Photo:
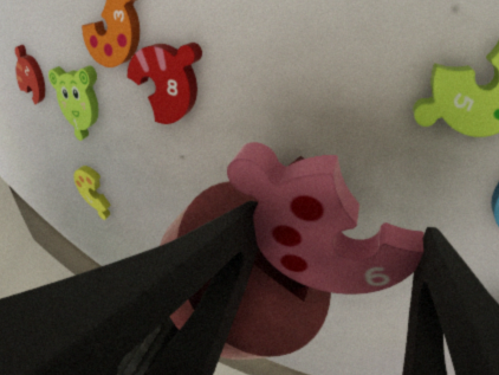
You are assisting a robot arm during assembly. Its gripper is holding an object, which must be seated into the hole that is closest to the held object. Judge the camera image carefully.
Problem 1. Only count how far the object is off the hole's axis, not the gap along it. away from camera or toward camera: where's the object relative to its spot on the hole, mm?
toward camera, 6 mm
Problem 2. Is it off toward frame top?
No
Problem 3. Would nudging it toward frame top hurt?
No
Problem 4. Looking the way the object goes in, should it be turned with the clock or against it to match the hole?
With it
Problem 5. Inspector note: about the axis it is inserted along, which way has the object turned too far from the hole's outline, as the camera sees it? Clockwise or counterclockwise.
counterclockwise
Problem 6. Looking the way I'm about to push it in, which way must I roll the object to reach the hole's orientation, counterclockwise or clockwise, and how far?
Clockwise, 2°.
